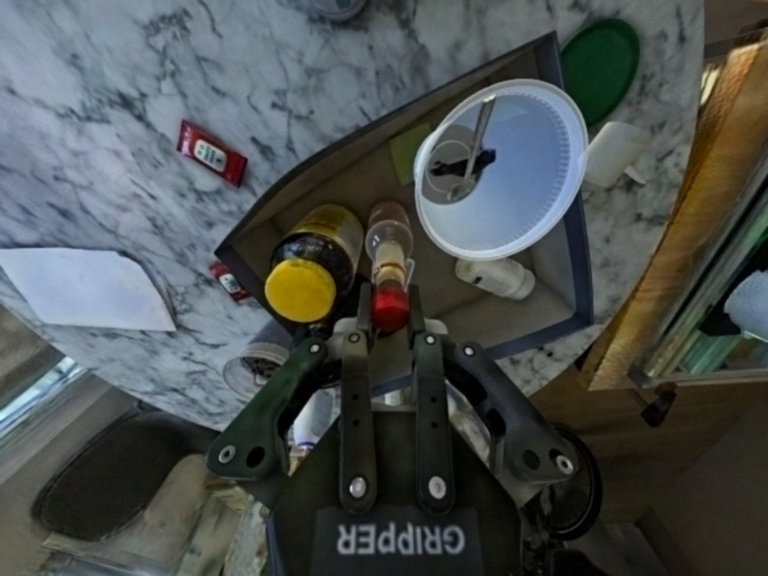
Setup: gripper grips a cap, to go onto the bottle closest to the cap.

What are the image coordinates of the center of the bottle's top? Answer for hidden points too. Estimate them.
(390, 289)

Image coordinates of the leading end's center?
(390, 301)

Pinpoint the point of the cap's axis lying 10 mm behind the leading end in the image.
(390, 313)

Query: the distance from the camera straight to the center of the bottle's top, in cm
17.0 cm

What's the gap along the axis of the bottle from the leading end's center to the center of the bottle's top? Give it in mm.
21 mm

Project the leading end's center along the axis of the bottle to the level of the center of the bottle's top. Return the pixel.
(389, 284)

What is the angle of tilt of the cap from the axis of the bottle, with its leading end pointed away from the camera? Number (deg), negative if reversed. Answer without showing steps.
-13.5

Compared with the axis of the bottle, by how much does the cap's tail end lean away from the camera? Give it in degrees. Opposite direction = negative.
+13.5

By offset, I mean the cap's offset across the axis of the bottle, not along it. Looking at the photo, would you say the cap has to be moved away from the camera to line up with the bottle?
Yes

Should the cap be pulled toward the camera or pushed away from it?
pushed

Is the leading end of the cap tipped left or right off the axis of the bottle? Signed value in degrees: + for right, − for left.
+0.5
